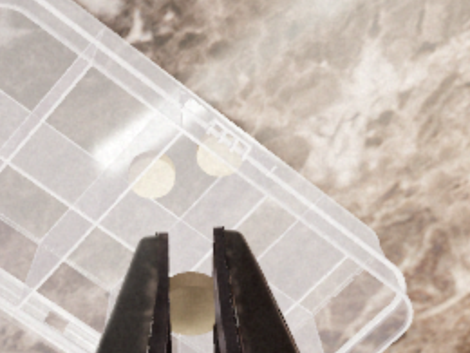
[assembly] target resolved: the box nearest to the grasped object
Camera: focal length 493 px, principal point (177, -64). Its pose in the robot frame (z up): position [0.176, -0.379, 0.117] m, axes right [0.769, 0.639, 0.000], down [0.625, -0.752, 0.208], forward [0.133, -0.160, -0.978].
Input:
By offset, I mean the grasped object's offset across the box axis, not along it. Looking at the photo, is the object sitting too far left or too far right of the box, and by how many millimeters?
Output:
Too far right, 2 mm
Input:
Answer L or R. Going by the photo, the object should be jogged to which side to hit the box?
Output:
L
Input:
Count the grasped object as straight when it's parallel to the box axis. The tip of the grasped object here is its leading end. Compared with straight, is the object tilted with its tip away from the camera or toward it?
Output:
It's tilted with its tip toward the camera.
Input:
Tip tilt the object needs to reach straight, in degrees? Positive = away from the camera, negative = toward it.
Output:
+4.8°
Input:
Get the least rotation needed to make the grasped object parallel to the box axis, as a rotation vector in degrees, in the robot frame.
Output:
[-4, -3, 0]
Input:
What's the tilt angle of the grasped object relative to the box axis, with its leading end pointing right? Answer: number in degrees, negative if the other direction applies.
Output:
0.0
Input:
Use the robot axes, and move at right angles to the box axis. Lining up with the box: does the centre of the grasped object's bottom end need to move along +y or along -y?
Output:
-y
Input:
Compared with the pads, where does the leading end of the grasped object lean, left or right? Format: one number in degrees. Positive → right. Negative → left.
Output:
0.1
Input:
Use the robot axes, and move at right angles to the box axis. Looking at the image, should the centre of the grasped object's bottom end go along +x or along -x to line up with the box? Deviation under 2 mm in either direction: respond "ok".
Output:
ok
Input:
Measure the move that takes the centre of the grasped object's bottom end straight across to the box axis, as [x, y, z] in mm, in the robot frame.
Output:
[-1.2, -1.0, 0.0]
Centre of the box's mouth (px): (181, 209)
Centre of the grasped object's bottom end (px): (190, 288)
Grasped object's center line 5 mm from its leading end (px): (191, 315)
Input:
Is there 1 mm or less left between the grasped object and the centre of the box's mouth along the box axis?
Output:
No
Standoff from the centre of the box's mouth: 20 mm
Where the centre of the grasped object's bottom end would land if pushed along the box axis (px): (188, 209)
